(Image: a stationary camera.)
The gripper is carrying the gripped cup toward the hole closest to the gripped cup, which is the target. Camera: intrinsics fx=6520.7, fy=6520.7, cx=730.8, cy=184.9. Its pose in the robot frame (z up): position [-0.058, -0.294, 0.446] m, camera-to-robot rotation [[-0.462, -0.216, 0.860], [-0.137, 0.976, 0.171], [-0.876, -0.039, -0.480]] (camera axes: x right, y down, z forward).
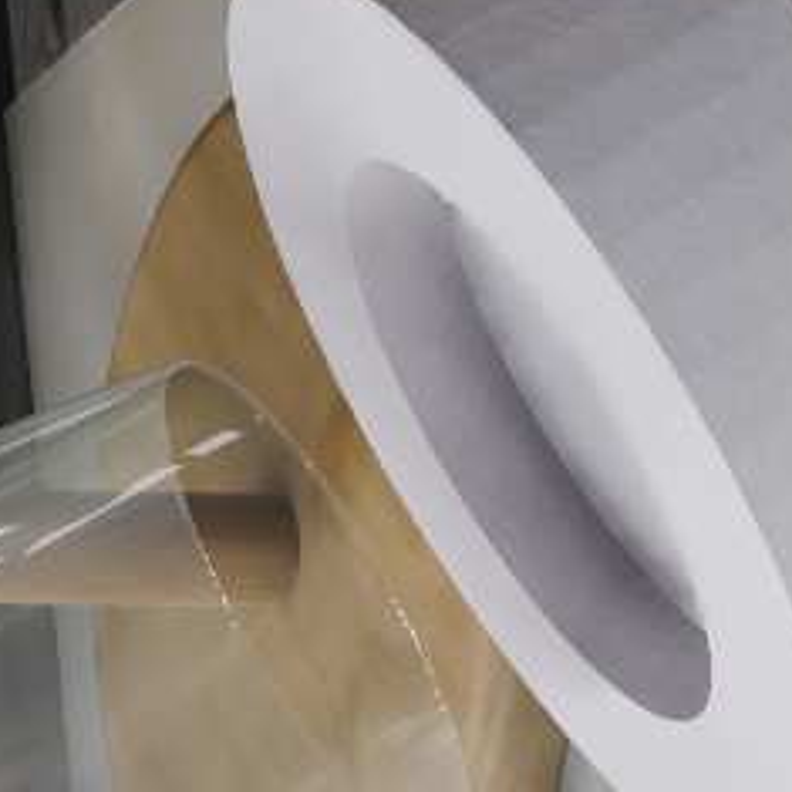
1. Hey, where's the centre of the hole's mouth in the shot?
(524, 442)
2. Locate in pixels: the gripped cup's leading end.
(316, 612)
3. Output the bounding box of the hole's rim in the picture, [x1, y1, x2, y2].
[345, 160, 711, 720]
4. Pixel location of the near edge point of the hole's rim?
(602, 394)
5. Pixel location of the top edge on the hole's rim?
(357, 165)
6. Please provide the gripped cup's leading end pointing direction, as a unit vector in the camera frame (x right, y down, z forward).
[0.82, -0.46, 0.35]
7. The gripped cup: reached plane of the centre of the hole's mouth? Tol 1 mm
No
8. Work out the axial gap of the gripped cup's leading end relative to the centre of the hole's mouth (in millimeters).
31.5
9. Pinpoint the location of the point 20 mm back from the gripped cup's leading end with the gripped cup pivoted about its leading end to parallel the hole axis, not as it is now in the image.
(183, 692)
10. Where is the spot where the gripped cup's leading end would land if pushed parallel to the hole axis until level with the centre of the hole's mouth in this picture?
(521, 487)
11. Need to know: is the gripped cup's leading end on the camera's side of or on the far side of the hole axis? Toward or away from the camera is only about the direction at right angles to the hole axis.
Far side
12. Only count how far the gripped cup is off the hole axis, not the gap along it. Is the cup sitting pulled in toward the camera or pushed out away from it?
Pushed out away from the camera, 12.4 mm.
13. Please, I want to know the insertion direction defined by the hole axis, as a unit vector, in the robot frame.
[0.00, -0.53, -0.85]
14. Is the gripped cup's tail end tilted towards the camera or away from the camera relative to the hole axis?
Towards
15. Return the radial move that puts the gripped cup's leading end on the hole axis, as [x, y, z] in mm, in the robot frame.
[-9.0, -8.2, 5.1]
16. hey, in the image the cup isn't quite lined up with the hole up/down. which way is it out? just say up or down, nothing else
down
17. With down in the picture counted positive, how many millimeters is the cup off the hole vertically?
4.7 mm
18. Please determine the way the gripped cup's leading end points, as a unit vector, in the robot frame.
[0.02, -0.50, -0.87]
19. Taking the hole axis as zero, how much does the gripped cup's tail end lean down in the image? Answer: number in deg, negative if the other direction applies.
-1
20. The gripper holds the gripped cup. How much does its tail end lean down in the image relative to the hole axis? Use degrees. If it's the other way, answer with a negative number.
-1
